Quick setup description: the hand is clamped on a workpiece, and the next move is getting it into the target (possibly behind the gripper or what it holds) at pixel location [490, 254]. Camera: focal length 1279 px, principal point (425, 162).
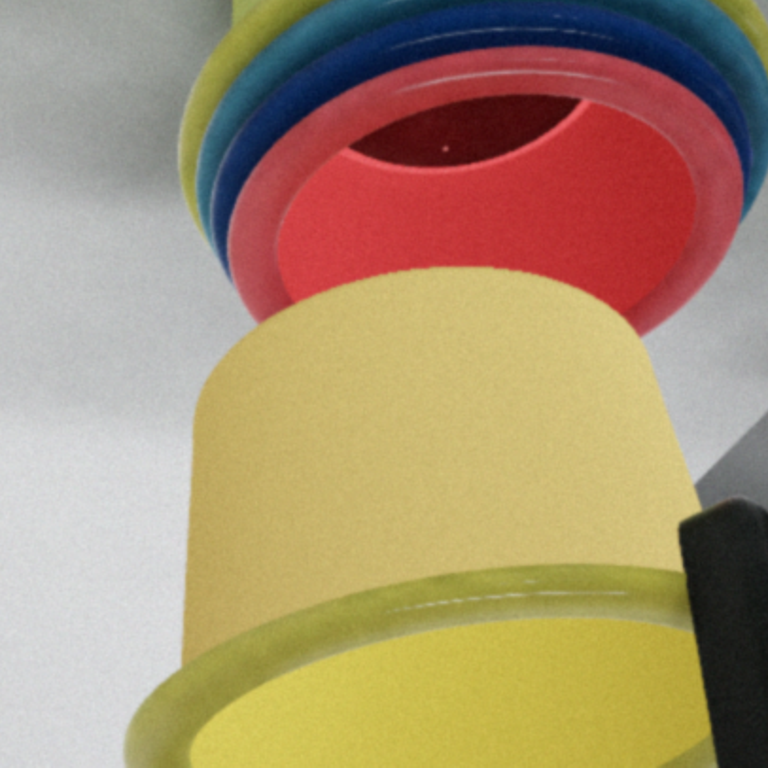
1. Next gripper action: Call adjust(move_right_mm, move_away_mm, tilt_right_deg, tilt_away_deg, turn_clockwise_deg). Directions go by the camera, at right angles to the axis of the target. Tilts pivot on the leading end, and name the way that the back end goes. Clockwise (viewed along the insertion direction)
adjust(11.4, 4.9, 0, 1, 0)
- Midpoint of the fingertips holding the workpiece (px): (479, 645)
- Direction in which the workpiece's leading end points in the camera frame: [-0.12, -0.71, 0.69]
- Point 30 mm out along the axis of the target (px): (530, 453)
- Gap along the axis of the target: 23.1 mm
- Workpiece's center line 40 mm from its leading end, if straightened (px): (472, 748)
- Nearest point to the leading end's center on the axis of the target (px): (520, 402)
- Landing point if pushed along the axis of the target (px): (401, 246)
